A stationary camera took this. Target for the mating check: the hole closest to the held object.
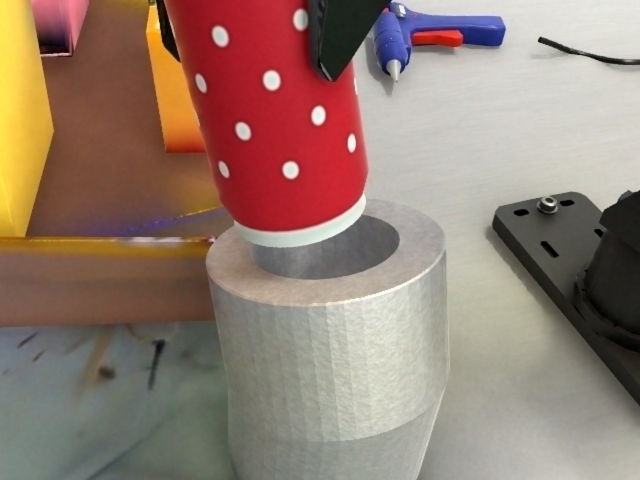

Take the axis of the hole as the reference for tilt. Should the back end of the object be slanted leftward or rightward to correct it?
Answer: It should be slanted rightward.

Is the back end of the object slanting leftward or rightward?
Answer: It slants leftward.

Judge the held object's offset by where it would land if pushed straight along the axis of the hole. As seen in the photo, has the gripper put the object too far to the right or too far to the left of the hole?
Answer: It has put it too far to the left.

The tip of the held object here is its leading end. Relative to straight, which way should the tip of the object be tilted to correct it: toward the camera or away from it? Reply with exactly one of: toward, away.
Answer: toward

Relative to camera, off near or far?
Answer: Far

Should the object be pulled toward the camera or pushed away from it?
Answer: pulled

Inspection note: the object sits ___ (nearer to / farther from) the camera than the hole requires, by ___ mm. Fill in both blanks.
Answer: Farther from, 2.8 mm
